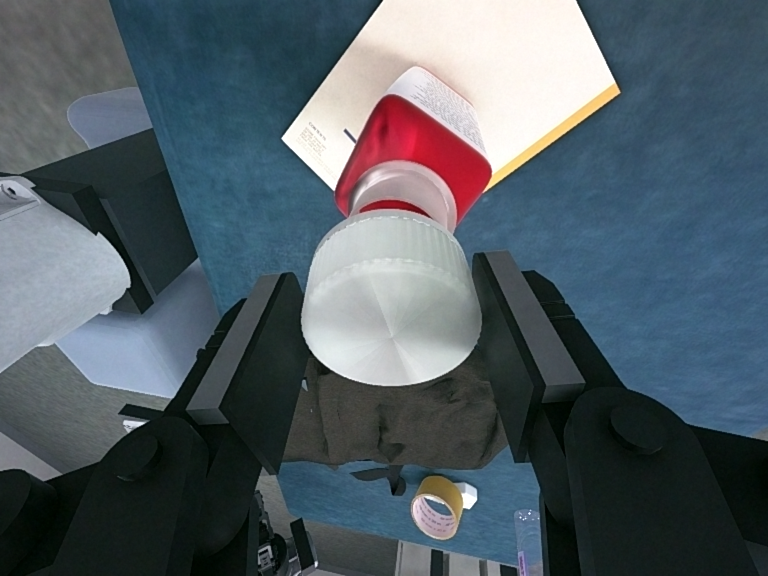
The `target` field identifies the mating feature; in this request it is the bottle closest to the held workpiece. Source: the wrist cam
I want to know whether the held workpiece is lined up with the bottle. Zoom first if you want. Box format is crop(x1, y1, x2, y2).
crop(250, 120, 560, 430)
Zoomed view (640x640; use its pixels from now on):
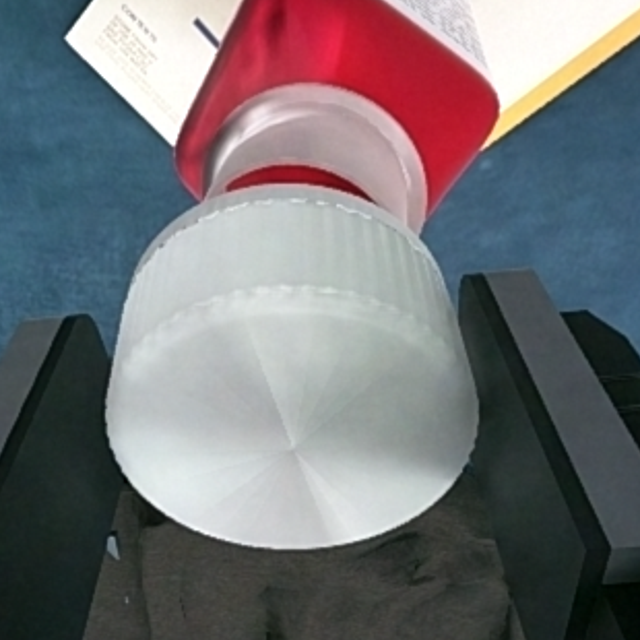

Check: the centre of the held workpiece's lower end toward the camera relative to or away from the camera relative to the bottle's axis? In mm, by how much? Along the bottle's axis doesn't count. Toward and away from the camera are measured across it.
Toward, 4 mm

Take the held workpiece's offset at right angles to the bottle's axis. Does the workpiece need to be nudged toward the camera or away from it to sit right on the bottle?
Away from it

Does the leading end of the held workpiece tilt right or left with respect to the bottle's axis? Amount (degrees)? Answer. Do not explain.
Left, 9.6 deg

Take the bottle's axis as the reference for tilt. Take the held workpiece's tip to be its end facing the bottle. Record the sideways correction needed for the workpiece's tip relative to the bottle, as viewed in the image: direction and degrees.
Right, 9.6°

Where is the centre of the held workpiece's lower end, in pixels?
x=288, y=330

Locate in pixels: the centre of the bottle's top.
x=296, y=262

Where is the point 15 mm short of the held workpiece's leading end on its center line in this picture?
x=290, y=414

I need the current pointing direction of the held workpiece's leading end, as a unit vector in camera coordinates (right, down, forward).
[0.00, -0.64, 0.77]

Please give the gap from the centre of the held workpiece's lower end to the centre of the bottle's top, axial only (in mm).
23 mm

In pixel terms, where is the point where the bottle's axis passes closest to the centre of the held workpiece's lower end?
x=272, y=353

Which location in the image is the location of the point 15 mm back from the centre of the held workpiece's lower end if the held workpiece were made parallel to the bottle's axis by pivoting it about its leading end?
x=267, y=411

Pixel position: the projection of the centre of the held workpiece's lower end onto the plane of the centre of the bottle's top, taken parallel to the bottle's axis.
x=310, y=240
